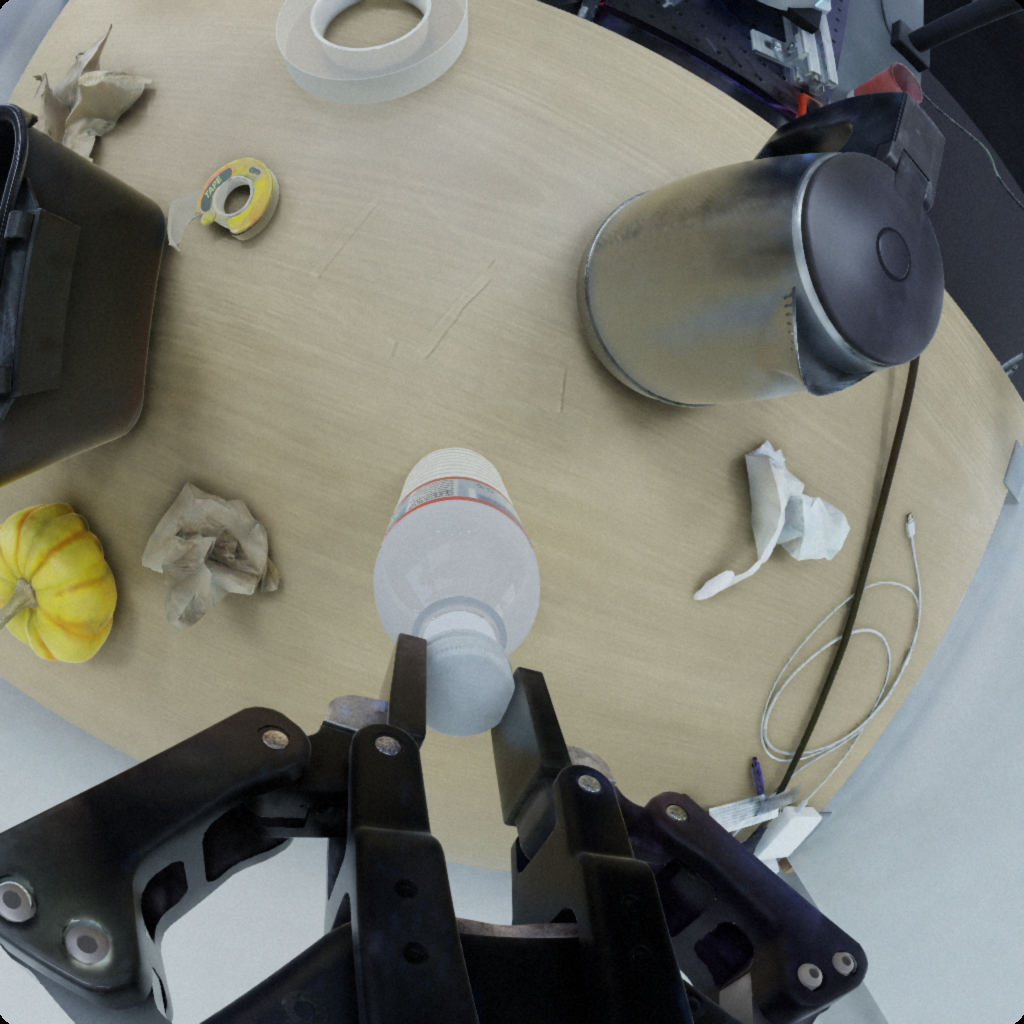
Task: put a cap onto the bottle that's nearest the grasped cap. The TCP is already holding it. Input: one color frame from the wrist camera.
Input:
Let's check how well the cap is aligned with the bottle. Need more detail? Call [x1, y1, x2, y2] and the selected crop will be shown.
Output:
[370, 570, 550, 750]
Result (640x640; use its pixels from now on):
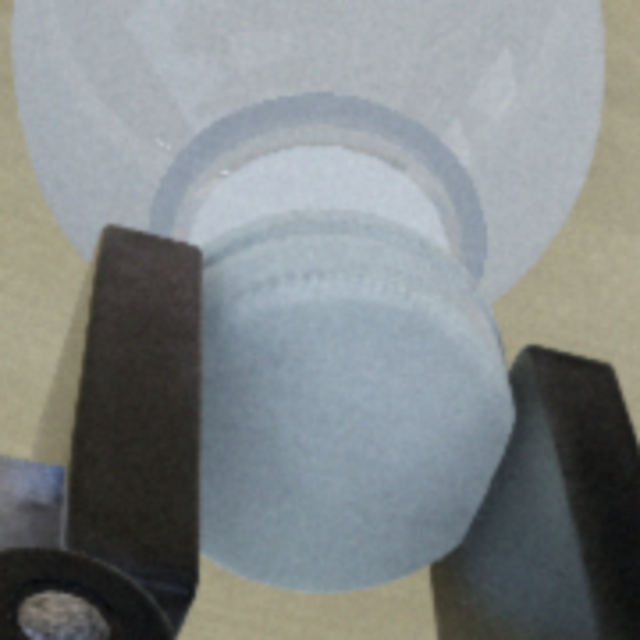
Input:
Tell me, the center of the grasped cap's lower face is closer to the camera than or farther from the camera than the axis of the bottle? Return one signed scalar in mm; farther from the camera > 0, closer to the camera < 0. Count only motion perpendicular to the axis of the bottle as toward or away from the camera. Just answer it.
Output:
0
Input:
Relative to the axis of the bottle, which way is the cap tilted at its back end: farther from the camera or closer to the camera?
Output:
Closer
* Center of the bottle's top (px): (320, 320)
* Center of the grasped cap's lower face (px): (319, 372)
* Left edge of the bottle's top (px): (180, 324)
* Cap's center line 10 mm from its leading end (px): (328, 440)
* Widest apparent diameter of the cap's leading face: 367 px
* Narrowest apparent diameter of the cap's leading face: 313 px
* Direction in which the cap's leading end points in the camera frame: [-0.16, -0.19, 0.97]
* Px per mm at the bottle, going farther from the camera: 10.3
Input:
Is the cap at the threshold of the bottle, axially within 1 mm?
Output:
No
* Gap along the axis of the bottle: 7 mm
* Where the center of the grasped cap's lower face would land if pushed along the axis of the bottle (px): (316, 318)
